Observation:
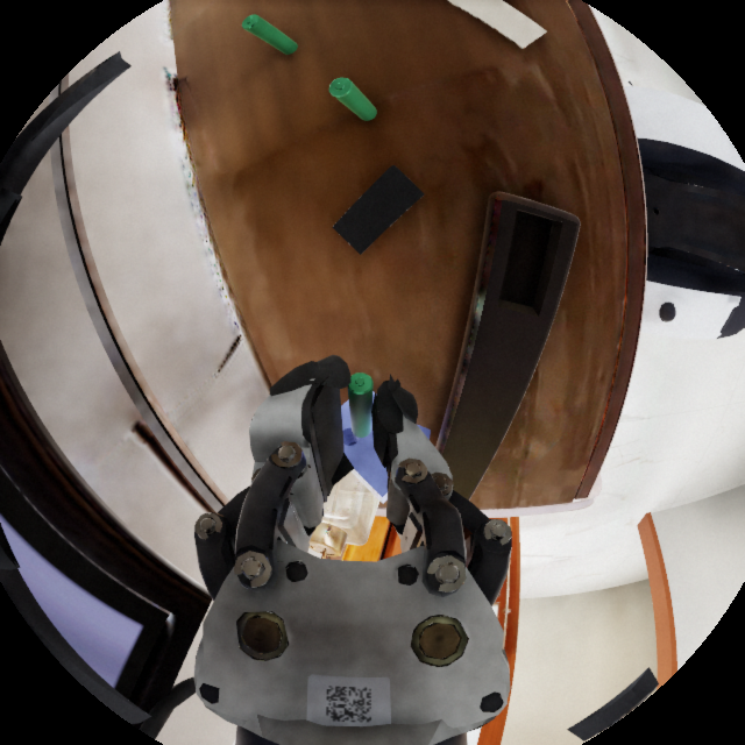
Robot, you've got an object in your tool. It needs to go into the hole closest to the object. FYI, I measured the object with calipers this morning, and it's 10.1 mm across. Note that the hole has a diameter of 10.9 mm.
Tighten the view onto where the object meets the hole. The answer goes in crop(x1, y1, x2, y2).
crop(290, 390, 410, 510)
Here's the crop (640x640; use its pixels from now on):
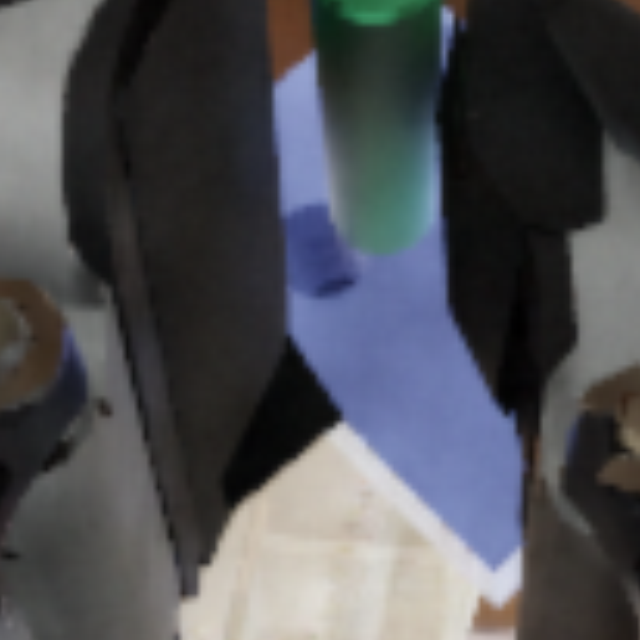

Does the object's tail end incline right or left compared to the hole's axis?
right

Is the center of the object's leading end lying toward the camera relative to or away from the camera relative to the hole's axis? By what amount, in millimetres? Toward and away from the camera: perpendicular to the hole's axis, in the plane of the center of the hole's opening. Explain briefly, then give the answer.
Leading end at (382, 209), hole at (319, 249)
Gap along the axis ≈ 18.3 mm
Pushed straight in, it lands at (395, 267)
Its miss has a component of 38.2 px toward the camera
Scale that way ≈ 8.72 px/mm
Offset = 38.2 / 8.72 = 4.4 mm
=> toward, 4.4 mm

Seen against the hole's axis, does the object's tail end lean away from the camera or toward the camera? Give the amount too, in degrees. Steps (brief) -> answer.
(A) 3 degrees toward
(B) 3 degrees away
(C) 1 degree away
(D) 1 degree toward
Leading end at (382, 209)
30 mm back along its center line: (377, 55)
If it were straight, that would be at (352, 79)
The difference has a component of 16.7 px away from the camera
At about 11.29 px/mm, that's 16.7 / 11.29 = 1.5 mm
Its tail end leans asin(1.5 / 30) = 3° that way, so its leading end points toward the camera
=> B

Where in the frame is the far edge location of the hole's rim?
(306, 204)

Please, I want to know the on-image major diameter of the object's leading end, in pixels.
105 px

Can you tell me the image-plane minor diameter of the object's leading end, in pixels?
94 px

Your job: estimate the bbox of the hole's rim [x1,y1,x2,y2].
[270, 203, 369, 297]

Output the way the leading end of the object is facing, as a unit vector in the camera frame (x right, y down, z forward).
[-0.02, 0.58, 0.82]

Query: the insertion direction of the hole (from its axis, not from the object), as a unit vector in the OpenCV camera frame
[0.05, 0.52, 0.86]

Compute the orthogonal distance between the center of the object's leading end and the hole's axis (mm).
8.5 mm
